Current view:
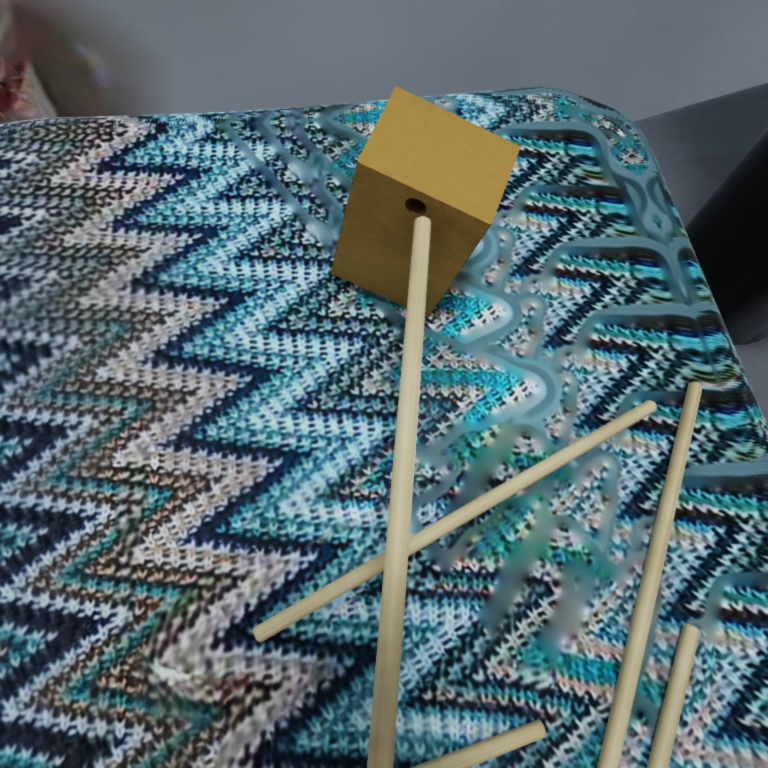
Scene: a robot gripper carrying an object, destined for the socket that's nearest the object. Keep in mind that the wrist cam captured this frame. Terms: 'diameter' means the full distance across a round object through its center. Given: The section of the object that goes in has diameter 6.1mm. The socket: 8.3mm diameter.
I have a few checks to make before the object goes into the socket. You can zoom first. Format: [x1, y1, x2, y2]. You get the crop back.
[360, 170, 490, 300]
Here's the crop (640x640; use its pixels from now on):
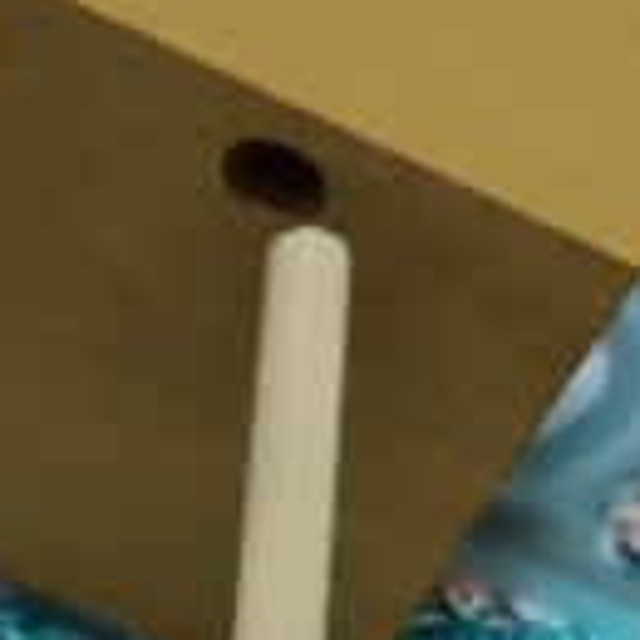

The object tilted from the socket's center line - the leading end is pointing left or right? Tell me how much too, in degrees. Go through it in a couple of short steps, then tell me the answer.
Leading end at (310, 245)
30 mm back along its center line: (282, 593)
If it were straight, that would be at (168, 573)
The difference has a component of 112.2 px right
At about 14.53 px/mm, that's 112.2 / 14.53 = 7.7 mm
Its back end leans asin(7.7 / 30) = 15° that way, so its leading end points left
Answer: left, 15 degrees

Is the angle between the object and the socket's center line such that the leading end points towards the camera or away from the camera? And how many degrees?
away, 4 degrees

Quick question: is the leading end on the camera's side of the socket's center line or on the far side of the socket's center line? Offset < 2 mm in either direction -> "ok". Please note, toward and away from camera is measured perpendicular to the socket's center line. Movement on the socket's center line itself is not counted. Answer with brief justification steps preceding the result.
Leading end at (310, 245), socket at (274, 181)
Gap along the axis ≈ 6.5 mm
Pushed straight in, it lands at (338, 179)
Its miss has a component of 28.3 px towards the camera
Scale that way ≈ 8.89 px/mm
Offset = 28.3 / 8.89 = 3.2 mm
Answer: camera's side

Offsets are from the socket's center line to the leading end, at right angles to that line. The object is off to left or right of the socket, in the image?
Right

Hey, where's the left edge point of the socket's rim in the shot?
(222, 157)

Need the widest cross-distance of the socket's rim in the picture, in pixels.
113 px

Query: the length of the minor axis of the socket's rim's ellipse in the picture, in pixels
73 px

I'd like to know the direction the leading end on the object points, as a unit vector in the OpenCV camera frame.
[0.09, -0.91, 0.40]
